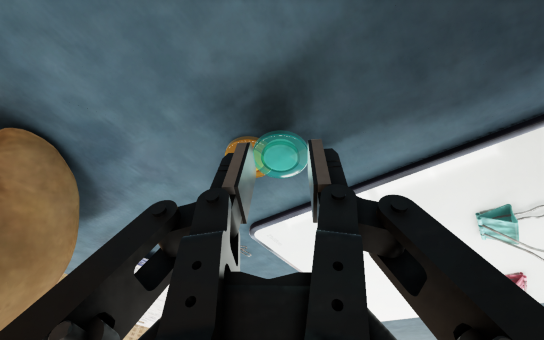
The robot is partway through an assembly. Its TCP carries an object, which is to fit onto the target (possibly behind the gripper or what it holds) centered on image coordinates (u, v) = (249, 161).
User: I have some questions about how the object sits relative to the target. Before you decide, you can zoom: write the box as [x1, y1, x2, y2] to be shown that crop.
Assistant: [230, 20, 430, 220]
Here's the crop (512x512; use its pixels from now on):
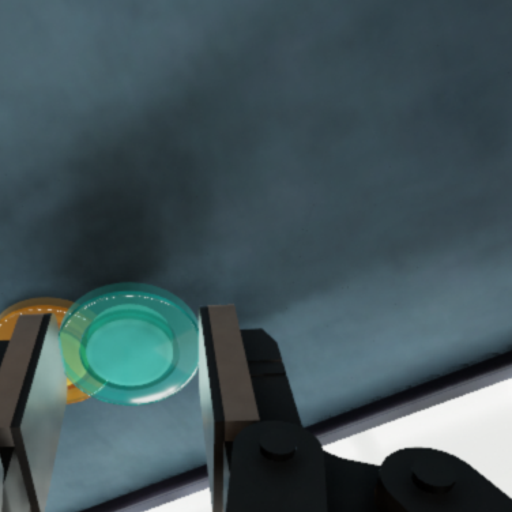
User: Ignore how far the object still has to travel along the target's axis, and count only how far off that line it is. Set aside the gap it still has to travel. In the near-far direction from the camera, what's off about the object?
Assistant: It's too near the camera.
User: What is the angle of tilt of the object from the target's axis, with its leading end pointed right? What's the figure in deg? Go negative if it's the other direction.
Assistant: 0
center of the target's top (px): (50, 363)
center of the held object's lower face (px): (129, 338)
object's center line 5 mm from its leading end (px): (129, 353)
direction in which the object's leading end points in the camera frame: [0.05, -0.68, 0.73]
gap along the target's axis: 4 mm
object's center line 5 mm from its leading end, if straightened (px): (129, 353)
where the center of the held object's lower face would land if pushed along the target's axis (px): (130, 326)
